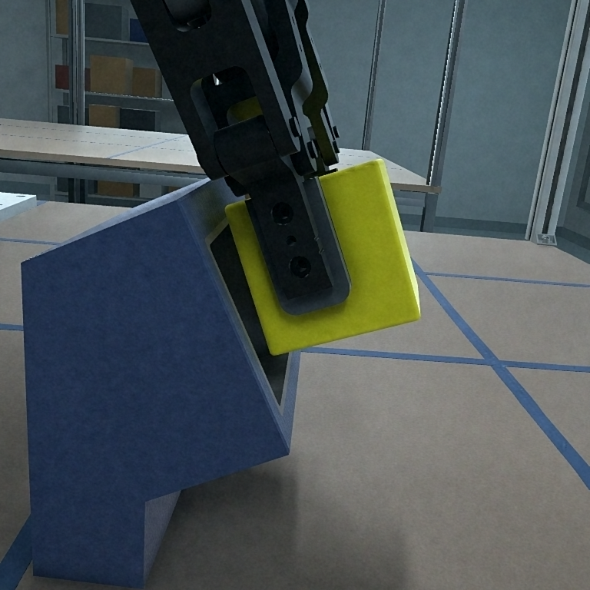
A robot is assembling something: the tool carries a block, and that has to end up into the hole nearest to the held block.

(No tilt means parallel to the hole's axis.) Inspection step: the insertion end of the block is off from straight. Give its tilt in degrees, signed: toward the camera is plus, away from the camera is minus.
-5°
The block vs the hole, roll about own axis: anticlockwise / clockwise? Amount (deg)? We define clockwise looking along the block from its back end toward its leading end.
6 degrees clockwise
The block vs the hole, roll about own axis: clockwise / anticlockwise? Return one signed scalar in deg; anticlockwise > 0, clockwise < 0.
-6
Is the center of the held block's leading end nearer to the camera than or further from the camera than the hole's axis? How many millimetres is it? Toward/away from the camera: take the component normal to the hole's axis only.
4.0 mm further
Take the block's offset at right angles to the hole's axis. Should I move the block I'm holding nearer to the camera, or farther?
I should move it nearer.
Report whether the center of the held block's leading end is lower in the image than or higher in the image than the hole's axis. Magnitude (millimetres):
10.0 mm higher
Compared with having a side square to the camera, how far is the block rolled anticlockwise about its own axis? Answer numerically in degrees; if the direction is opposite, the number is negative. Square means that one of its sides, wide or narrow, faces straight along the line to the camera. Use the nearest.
7
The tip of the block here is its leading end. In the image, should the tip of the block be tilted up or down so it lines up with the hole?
down
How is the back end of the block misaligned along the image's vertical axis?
Tilted down
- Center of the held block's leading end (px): x=263, y=269
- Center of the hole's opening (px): x=255, y=303
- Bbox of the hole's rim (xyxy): [208, 216, 290, 408]
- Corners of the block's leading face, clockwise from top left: x=222, y=206, x=258, y=196, x=295, y=318, x=270, y=357
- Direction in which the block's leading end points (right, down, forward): [-0.94, 0.25, 0.22]
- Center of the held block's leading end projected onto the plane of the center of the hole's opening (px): x=247, y=275
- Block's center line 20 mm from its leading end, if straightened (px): x=316, y=249
